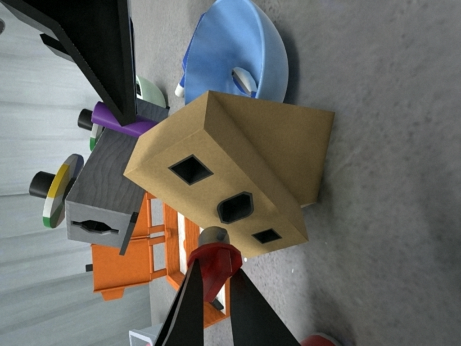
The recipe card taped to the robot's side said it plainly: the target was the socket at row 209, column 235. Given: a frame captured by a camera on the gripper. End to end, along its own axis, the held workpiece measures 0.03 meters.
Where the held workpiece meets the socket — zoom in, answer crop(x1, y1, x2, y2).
crop(130, 180, 290, 340)
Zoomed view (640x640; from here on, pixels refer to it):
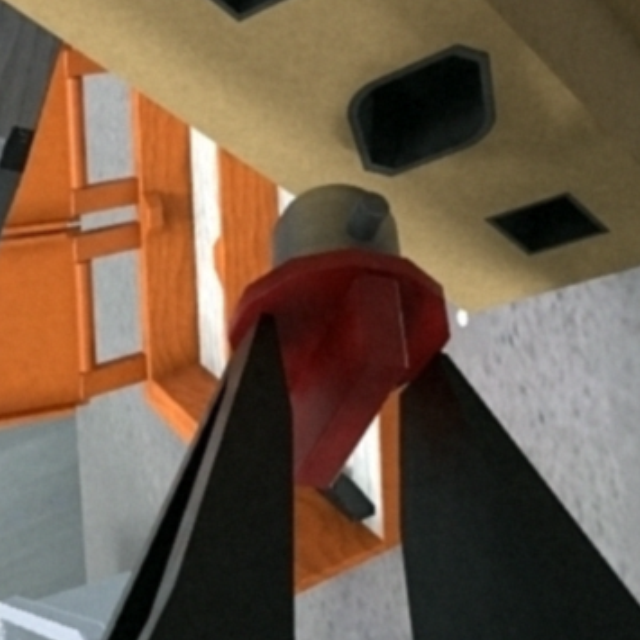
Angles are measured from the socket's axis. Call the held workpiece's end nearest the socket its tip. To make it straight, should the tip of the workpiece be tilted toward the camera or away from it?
The tip should be tilted 13.6° toward the camera.
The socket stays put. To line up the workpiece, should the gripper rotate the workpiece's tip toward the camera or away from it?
Rotate the tip 13.6° toward the camera.
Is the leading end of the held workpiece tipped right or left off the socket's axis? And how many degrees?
6.1° left
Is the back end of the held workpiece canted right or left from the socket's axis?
Right
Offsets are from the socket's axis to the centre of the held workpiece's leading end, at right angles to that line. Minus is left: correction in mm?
12 mm
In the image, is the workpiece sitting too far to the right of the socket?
No
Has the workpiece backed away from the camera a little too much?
Yes
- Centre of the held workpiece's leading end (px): (333, 219)
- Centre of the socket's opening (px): (421, 116)
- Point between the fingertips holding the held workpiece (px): (345, 348)
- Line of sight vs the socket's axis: 55.4°
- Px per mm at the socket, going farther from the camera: 4.1
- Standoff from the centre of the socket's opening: 12 mm
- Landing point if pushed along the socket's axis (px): (338, 141)
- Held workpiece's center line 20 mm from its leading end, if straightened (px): (325, 368)
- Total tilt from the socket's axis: 14.9°
